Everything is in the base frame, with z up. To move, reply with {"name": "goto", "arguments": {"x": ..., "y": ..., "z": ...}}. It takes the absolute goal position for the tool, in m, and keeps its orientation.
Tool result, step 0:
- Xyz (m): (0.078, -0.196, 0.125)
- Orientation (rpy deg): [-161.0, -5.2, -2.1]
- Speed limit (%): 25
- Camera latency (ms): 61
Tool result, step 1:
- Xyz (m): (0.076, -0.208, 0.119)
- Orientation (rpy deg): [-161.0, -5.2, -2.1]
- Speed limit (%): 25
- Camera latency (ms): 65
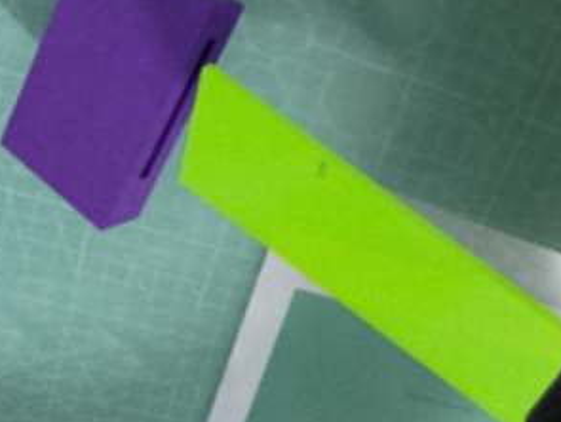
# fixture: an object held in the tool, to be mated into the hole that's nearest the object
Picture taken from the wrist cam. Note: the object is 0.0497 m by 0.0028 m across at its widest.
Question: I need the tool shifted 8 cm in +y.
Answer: {"name": "goto", "arguments": {"x": 0.076, "y": -0.128, "z": 0.119}}
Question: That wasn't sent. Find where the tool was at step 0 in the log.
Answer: (0.078, -0.196, 0.125)
